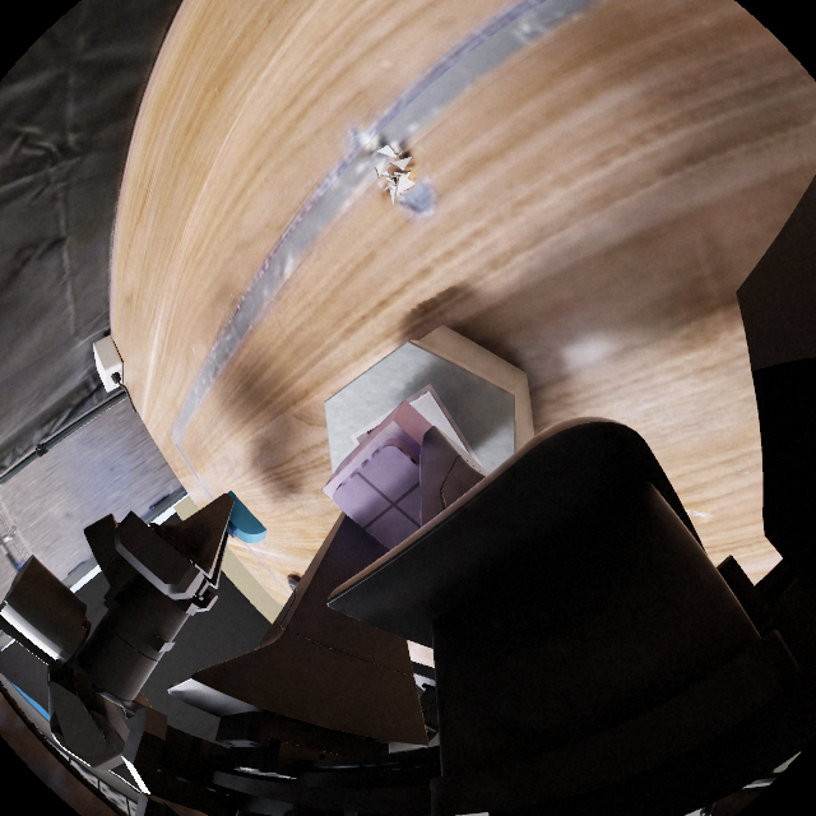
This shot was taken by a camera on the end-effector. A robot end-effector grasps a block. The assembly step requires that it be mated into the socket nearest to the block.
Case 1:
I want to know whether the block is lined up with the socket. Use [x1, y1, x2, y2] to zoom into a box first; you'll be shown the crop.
[300, 320, 540, 560]
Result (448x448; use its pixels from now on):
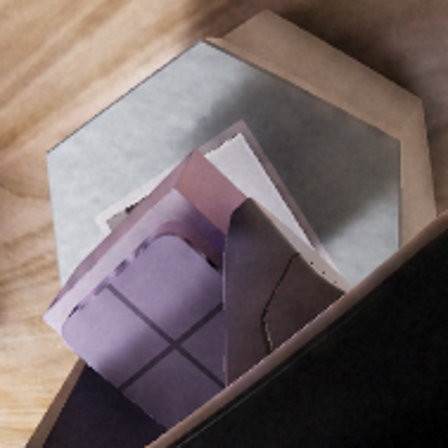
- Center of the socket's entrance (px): [216, 252]
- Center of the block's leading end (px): [199, 270]
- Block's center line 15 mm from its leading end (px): [185, 314]
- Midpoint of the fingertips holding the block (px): [185, 299]
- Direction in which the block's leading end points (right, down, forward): [0.14, -0.30, 0.94]
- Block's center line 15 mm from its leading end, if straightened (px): [171, 300]
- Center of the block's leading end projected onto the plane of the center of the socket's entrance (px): [222, 246]
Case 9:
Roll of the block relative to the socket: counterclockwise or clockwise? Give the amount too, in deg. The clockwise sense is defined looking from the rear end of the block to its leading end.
10.7° counterclockwise
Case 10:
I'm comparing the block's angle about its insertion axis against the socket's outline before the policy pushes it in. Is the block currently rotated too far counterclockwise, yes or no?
Yes.
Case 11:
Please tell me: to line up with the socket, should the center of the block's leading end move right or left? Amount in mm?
1 mm left
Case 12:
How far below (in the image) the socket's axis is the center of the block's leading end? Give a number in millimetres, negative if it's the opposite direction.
-1
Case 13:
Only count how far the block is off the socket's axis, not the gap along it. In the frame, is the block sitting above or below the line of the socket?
Above
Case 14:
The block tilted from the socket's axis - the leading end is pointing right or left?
Left
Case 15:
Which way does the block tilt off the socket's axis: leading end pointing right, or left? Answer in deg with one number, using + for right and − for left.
-8.2
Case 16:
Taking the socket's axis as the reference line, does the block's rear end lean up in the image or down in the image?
Down
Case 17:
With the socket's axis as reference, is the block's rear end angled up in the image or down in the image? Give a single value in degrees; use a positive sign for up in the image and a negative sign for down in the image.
-8.0
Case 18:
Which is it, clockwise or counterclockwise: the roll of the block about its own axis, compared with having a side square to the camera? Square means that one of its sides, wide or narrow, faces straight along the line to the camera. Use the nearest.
Clockwise
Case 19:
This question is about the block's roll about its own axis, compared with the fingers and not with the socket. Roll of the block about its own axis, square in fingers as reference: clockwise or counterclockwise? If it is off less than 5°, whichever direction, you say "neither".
neither
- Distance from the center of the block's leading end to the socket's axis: 2 mm
